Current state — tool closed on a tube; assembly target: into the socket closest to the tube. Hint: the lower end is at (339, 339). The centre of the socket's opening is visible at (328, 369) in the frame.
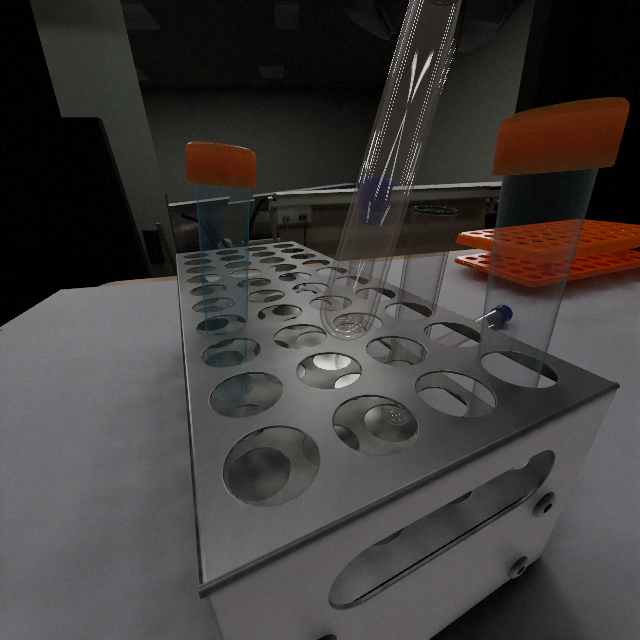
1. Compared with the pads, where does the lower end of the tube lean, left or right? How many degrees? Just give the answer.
0°

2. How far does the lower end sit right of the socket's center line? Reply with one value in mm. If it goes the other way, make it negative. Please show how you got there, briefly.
Lower end at (339, 339), socket at (328, 369)
Gap along the axis ≈ 9.3 mm
Pushed straight in, it lands at (339, 367)
Its miss has a component of 10.8 px right
Scale that way ≈ 3.49 px/mm
Offset = 10.8 / 3.49 = 3.1 mm
So: 3.1

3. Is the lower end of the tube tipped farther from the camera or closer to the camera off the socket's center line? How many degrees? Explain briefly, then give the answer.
If it were straight, the tube would be seen about 61° from end-on
It's seen about 85° from end-on
Its upper end leans 85 - 61 = 24° farther from the camera, so its lower end points closer to the camera
So: 24° closer

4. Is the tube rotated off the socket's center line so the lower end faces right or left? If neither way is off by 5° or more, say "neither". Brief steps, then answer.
Lower end at (339, 339)
50 mm back along its center line: (392, 161)
If it were straight, that would be at (337, 124)
The difference has a component of 63.7 px right
At about 4.26 px/mm, that's 63.7 / 4.26 = 15.0 mm
Its upper end leans asin(15.0 / 50) = 17° that way, so its lower end points left
So: left

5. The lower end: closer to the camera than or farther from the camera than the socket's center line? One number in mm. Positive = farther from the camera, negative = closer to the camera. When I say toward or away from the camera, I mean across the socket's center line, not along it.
0.7
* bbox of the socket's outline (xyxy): [297, 352, 360, 389]
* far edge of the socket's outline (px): (329, 352)
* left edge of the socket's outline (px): (296, 369)
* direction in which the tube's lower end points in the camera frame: [-0.28, 0.96, 0.04]
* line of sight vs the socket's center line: 55°
